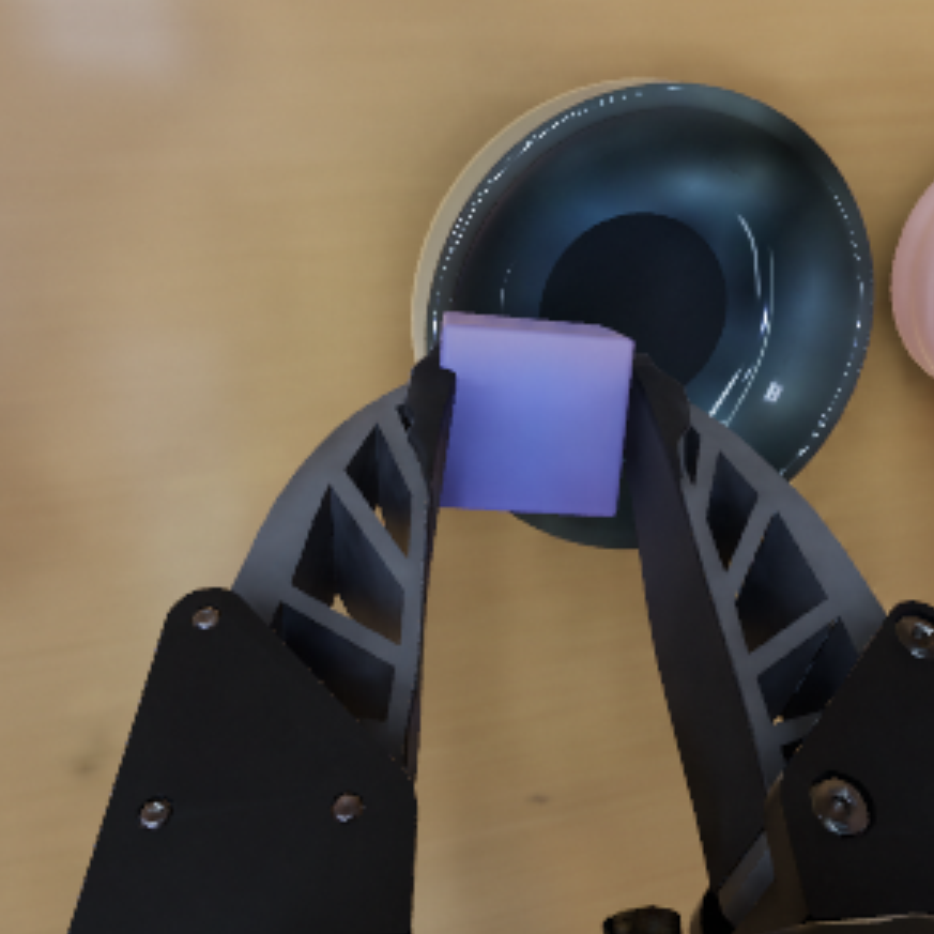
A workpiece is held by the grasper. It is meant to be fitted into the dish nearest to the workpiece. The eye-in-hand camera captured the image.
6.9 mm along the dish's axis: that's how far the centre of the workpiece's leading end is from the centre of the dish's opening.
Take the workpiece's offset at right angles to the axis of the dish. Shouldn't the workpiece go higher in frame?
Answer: Yes
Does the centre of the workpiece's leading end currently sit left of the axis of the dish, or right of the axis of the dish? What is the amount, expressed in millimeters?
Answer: Left, 31 mm
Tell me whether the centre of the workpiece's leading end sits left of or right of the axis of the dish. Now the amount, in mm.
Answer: Left, 31 mm
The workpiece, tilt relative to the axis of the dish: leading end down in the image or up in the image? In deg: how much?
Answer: Down, 9 degrees
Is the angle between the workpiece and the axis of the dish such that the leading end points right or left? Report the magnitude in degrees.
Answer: Right, 5 degrees
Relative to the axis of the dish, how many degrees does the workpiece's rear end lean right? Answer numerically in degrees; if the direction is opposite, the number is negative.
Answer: -5
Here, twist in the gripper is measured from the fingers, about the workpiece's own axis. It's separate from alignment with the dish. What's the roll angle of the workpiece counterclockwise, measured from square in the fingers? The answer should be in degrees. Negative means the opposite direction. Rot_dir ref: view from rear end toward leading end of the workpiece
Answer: -2
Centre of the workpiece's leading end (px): (517, 395)
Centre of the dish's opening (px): (666, 333)
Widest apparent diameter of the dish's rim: 436 px
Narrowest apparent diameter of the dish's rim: 390 px
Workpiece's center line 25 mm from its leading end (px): (530, 419)
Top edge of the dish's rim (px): (673, 107)
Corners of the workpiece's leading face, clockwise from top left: (443, 310), (603, 325), (588, 475), (430, 466)
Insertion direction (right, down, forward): [-0.24, -0.28, 0.93]
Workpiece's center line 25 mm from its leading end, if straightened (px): (546, 441)
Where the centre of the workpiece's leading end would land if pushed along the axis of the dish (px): (511, 384)
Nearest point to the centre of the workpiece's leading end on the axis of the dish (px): (678, 342)
